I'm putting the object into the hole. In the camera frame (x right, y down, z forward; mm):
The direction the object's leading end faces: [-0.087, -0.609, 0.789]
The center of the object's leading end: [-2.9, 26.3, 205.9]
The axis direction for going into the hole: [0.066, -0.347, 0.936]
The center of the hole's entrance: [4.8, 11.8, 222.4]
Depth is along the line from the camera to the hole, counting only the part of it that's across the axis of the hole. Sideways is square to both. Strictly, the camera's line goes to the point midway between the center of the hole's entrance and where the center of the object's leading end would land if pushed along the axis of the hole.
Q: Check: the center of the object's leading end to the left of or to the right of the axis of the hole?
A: Left
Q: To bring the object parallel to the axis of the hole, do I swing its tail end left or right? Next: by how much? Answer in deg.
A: 11 degrees left
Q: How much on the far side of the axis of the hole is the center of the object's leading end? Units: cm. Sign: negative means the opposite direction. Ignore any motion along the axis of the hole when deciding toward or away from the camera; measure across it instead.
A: +0.9
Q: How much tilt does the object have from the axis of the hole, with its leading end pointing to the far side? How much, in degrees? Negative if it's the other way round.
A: -16
